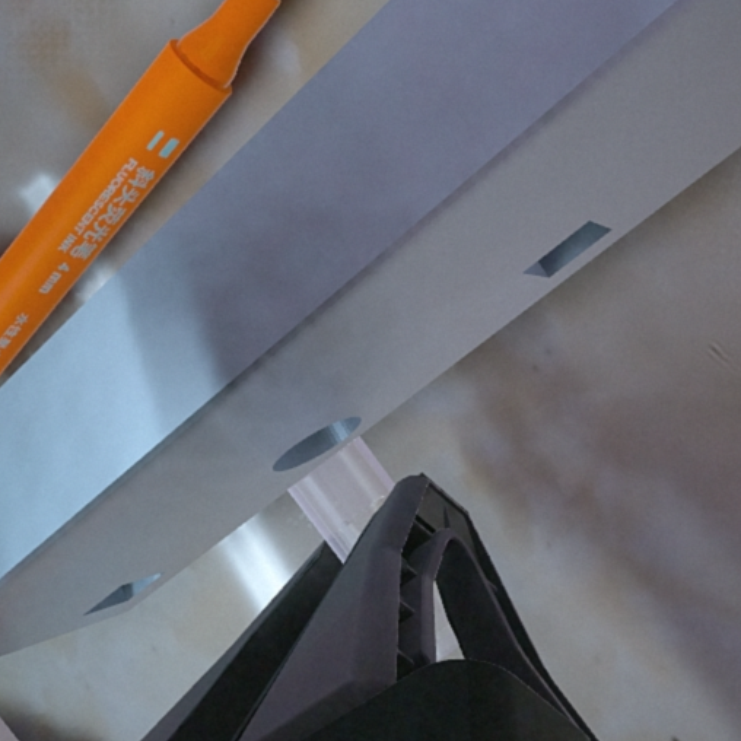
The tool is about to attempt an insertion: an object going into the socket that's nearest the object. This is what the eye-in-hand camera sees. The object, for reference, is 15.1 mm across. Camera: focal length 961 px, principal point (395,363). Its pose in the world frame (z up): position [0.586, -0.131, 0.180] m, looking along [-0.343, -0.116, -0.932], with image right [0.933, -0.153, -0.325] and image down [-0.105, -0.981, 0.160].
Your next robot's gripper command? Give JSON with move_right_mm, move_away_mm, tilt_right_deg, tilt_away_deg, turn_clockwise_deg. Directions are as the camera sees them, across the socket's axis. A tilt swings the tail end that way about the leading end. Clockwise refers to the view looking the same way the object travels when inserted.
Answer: {"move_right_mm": 0.7, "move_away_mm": -3.9, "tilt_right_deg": -6, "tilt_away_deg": -12, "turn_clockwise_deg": 0}
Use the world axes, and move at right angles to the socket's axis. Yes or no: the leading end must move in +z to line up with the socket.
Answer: Yes
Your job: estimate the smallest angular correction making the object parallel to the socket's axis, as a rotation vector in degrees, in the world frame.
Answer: [-12, -6, 0]
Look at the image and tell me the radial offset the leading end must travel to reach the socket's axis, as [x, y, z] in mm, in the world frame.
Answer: [1.8, 1.7, 3.0]
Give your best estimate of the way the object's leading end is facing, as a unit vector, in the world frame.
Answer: [-0.48, 0.87, 0.03]
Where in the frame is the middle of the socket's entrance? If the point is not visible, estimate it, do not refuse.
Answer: (317,444)
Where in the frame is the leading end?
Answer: (323,462)
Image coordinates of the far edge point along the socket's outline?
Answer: (322,453)
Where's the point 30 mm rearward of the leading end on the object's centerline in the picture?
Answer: (429,606)
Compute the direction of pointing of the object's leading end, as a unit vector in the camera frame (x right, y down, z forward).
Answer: [-0.60, -0.80, 0.03]
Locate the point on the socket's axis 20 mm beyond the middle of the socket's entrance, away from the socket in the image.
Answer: (378,549)
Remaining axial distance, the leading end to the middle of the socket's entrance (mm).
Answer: 2.4 mm
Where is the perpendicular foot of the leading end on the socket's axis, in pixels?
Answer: (324,456)
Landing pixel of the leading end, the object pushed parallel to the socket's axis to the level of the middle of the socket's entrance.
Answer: (316,450)
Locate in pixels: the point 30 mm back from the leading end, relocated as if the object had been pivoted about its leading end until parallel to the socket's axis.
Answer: (414,620)
